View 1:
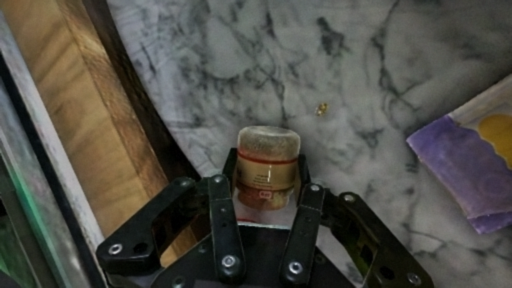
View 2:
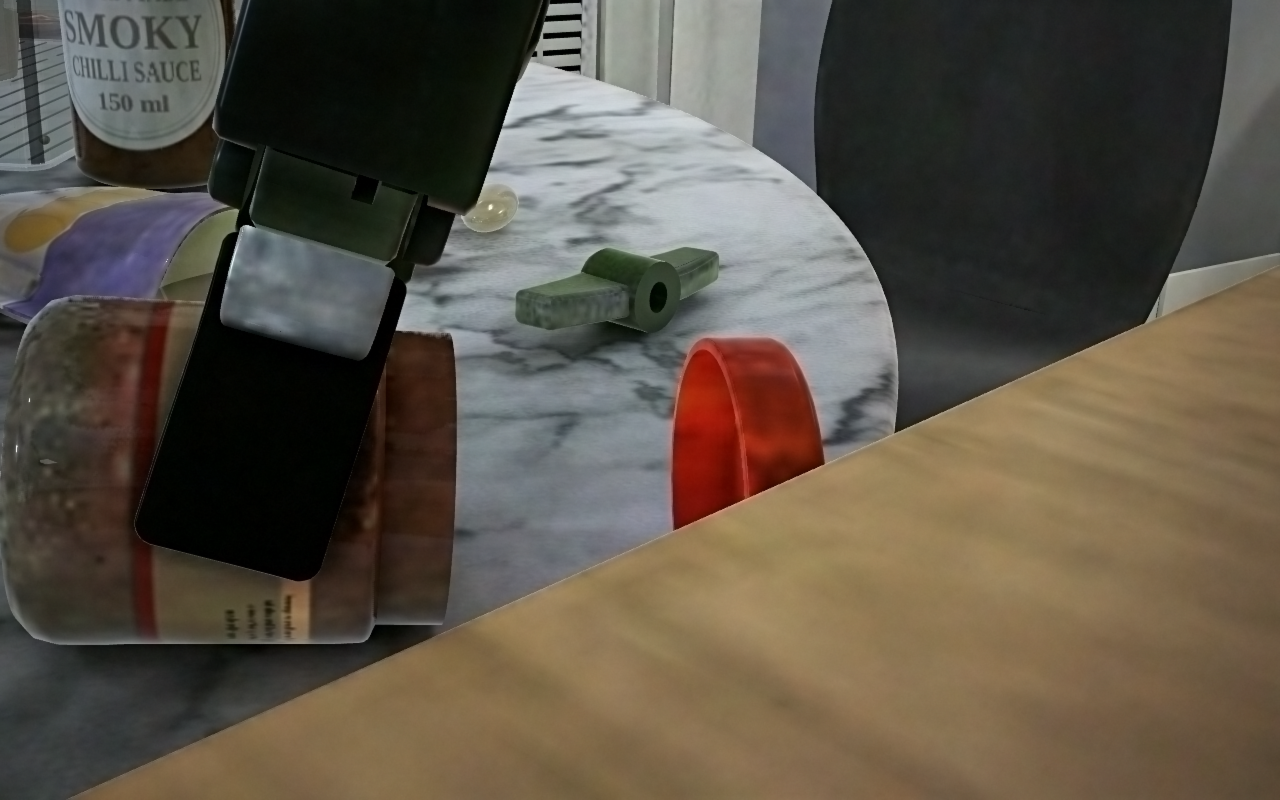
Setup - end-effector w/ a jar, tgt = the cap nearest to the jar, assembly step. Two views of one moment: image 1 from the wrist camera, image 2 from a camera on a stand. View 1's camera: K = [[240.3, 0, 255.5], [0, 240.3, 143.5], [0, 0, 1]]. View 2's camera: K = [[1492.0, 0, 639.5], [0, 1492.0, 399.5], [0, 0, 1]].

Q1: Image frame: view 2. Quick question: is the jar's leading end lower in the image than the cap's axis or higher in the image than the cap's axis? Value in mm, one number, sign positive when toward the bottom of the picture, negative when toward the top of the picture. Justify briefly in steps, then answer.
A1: Leading end at (444, 478), cap at (705, 502)
Gap along the axis ≈ 32.9 mm
Pushed straight in, it lands at (681, 470)
Its miss has a component of 32.9 px toward the top of the picture
Scale that way ≈ 7.41 px/mm
Offset = 32.9 / 7.41 = 4.4 mm
Answer: -4.4

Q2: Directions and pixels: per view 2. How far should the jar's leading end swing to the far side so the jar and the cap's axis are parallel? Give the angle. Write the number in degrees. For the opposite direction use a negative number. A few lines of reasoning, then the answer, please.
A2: If it were straight, the jar would be seen about 87° from end-on
It's seen about 86° from end-on
Its back end leans 87 - 86 = 1° to the near side, so its leading end points to the far side
Answer: -1

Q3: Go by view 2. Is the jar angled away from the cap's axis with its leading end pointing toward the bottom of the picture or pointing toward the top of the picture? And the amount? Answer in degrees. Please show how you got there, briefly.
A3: Leading end at (444, 478)
50 mm back along its center line: (53, 469)
If it were straight, that would be at (54, 490)
The difference has a component of 20.5 px toward the top of the picture
At about 7.76 px/mm, that's 20.5 / 7.76 = 2.6 mm
Its back end leans asin(2.6 / 50) = 3° that way, so its leading end points toward the bottom of the picture
Answer: down, 3°

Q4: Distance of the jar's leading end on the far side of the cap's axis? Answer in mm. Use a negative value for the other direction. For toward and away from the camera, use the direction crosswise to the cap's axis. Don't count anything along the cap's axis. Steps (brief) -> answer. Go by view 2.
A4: View 2: leading end at (444, 478), cap at (705, 502)
View 1: leading end at (263, 197), cap at (241, 231)
Let g be the gap along the axis, d the offset away from view 2's camera, and s the offset downward in view 2
s ≈ -4.4 mm
In view 2 it looks 35.2 mm out along the axis: 0.97 g + 0.23 d = 35.2
In view 1 it looks 13.9 mm across the axis (right is positive): 1.0 d - 0.06 s = 13.9
Solving: g = 33.1 mm, d = 13.6 mm
Answer: +13.6
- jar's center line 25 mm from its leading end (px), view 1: (266, 167)
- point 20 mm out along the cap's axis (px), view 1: (243, 209)
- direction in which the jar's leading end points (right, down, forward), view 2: [0.98, 0.03, 0.20]
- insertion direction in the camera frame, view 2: [0.98, -0.02, 0.19]
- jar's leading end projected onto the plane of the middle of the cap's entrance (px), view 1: (258, 235)

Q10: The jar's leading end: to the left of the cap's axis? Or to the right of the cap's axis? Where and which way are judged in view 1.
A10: right

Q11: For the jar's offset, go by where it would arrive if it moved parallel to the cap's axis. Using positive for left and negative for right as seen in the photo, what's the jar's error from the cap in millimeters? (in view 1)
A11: -14.0 mm
